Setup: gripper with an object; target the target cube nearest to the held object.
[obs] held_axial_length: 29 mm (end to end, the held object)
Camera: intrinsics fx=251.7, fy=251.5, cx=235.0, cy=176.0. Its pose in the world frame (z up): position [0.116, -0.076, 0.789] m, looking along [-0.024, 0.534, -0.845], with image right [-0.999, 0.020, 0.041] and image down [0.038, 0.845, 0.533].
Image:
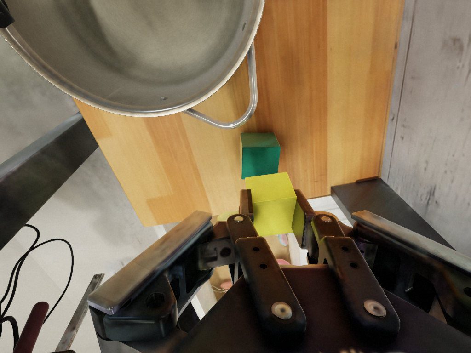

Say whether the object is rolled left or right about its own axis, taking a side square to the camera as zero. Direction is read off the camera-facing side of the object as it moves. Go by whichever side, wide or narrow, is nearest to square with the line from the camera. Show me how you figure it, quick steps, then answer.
Across its leading end, its midline runs from x=247, y=194 to x=287, y=188
Square to the camera, that would run from x=247, y=195 to x=287, y=186
So it's rolled about 7° right
Answer: Right

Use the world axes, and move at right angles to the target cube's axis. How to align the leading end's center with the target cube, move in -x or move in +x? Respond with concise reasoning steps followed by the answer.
Move right ≈ 0.0 mm, along [-0.97, -0.25, 0.00]
Move away from the camera ≈ -7.6 mm, along [-0.25, 0.97, 0.00]
x: 0.0 × -0.97 + -7.6 × -0.25 = 1.9 mm
Answer: +x

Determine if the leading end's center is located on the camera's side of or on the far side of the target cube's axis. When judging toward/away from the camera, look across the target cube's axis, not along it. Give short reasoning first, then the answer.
Leading end at x=267, y=191, target cube at x=260, y=164
Gap along the axis ≈ 26.7 mm
Pushed straight on, it lands at x=262, y=172
Its miss has a component of 8.1 px away from the camera
Scale that way ≈ 1.07 px/mm
Offset = 8.1 / 1.07 = 7.6 mm
Answer: Far side

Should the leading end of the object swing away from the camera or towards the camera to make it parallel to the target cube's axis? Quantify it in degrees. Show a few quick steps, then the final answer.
If it were straight, the object would be seen about 37° from end-on
It's seen about 36° from end-on
Its back end leans 37 - 36 = 1° towards the camera, so its leading end points away from the camera
Answer: Towards, 1°

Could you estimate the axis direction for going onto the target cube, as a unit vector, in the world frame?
[0.00, 0.00, -1.00]

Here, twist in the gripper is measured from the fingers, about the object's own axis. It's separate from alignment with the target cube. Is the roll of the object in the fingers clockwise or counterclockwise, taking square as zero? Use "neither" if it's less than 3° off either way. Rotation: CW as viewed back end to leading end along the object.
Counterclockwise

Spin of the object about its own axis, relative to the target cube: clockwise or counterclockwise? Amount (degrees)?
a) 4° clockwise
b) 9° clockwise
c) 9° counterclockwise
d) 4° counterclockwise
c

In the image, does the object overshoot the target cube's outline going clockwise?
No.

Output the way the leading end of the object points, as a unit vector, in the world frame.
[-0.01, 0.01, -1.00]
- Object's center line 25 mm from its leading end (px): x=272, y=214
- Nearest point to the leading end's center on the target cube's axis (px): x=265, y=182
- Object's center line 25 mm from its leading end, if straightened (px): x=273, y=214
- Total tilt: 1°
